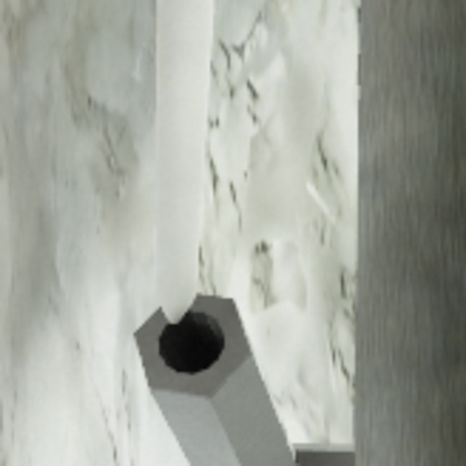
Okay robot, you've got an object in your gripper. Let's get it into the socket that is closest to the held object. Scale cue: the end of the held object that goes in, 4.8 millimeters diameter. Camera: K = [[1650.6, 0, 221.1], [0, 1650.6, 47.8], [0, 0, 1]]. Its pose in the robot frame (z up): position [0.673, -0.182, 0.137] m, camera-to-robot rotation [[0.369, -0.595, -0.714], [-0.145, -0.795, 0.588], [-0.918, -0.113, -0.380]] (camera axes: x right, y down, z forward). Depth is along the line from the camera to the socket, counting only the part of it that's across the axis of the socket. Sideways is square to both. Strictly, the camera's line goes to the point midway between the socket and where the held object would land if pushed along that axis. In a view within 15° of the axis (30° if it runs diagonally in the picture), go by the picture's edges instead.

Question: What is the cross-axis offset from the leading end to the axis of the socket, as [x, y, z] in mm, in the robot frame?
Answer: [0.3, 0.2, -0.5]
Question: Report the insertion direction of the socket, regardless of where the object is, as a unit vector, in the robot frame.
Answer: [-0.84, 0.00, -0.54]
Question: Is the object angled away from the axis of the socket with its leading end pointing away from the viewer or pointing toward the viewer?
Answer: away
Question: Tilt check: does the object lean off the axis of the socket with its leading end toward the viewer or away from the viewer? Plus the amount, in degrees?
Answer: away, 8.2°
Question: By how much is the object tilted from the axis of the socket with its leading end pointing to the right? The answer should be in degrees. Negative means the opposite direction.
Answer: -10.1
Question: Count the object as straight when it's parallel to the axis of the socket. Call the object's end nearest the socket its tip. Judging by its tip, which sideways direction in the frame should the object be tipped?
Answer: Right
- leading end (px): (174, 318)
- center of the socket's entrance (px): (191, 342)
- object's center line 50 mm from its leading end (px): (181, 106)
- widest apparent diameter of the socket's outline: 68 px
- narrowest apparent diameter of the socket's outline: 61 px
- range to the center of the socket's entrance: 20.2 cm
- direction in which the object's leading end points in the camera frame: [-0.04, 0.52, 0.85]
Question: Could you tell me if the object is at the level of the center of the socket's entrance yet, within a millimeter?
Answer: no
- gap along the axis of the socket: 7.3 mm
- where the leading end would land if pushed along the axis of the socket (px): (186, 344)
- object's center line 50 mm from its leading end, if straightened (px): (63, 84)
